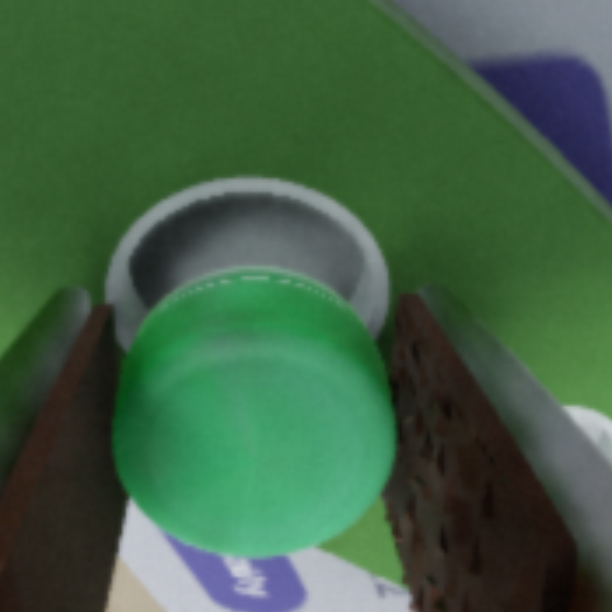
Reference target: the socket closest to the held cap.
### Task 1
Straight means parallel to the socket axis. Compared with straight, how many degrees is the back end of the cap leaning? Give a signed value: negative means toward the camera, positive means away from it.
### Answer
-11°
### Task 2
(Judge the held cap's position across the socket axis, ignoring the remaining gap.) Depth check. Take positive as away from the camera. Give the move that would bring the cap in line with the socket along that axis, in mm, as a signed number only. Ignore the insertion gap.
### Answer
-4.0
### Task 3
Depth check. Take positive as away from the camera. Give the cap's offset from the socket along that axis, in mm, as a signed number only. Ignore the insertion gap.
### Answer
+4.0
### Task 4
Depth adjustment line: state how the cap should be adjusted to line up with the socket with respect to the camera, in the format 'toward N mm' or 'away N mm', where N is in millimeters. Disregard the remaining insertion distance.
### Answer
toward 4.0 mm
